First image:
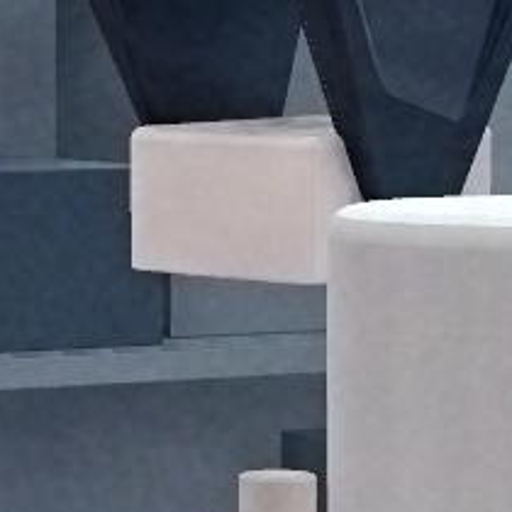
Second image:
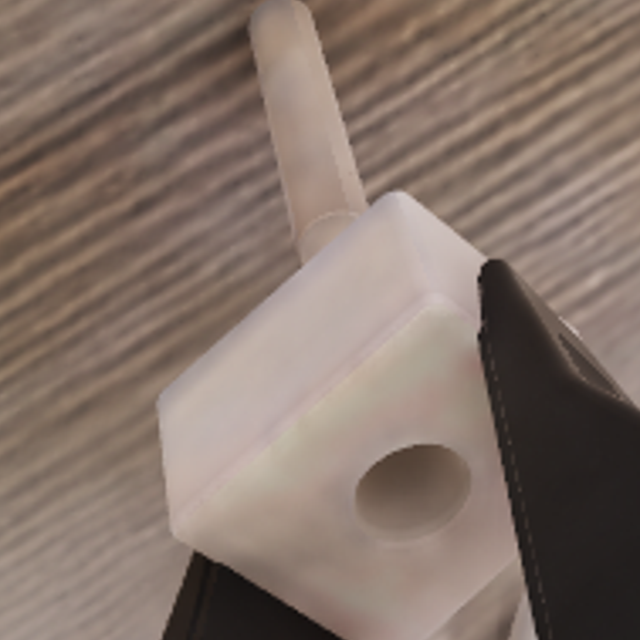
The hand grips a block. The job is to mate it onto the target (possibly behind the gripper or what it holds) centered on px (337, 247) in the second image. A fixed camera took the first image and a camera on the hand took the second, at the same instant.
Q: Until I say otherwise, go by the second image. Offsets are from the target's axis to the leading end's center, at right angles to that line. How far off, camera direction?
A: 3.4 mm too close to the camera.
